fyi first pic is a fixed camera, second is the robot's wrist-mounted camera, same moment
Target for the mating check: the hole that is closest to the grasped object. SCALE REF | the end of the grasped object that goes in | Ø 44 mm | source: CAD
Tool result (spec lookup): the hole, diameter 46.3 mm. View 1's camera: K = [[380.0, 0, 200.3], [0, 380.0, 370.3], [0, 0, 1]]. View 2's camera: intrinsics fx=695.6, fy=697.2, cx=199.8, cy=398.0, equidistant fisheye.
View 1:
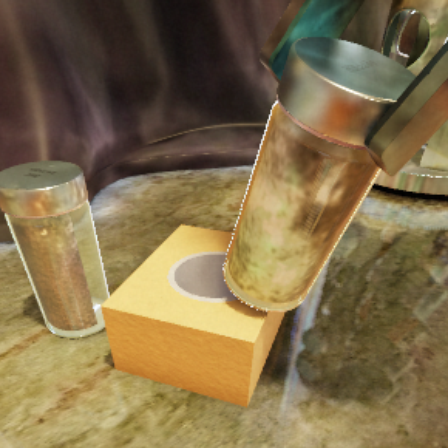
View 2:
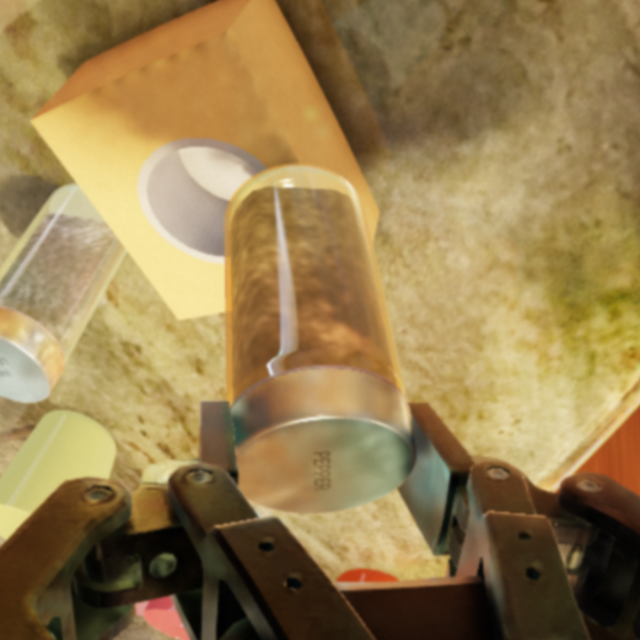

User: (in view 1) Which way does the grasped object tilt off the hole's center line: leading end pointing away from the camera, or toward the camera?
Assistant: Away

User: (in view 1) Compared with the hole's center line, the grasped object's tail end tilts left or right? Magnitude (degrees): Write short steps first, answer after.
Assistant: Leading end at [263, 281]
50 mm back along its center line: [304, 190]
If it were straight, that would be at [276, 176]
The difference has a component of 27.4 px right
At about 2.49 px/mm, that's 27.4 / 2.49 = 11.0 mm
Its tail end leans asin(11.0 / 50) = 13° that way, so its leading end points left
=> Right, 13°

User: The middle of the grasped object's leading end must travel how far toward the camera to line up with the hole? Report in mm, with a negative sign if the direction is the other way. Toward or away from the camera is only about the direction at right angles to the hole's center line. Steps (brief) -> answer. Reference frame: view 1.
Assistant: View 1: leading end at [263, 281], hole at [215, 274]
View 2: leading end at [294, 217], hole at [211, 204]
Let g be the gap along the axis, d the offset away from view 1's camera, and s the offset to the right in view 1
s ≈ 25.6 mm
In view 1 it looks -3.4 mm out along the axis: 0.86 g + 0.51 d - 0.03 s = -3.4
In view 2 it looks 24.8 mm across the axis (right is positive): -0.91 d + 0.41 s = 24.8
Solving: g = 6.3 mm, d = -15.7 mm
=> -15.7
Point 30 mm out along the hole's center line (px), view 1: [216, 221]
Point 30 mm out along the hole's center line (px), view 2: [182, 263]
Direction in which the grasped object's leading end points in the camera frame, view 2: [0.02, -0.80, 0.60]
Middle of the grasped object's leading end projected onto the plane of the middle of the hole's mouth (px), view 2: [298, 205]
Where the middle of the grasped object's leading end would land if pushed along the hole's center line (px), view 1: [262, 292]
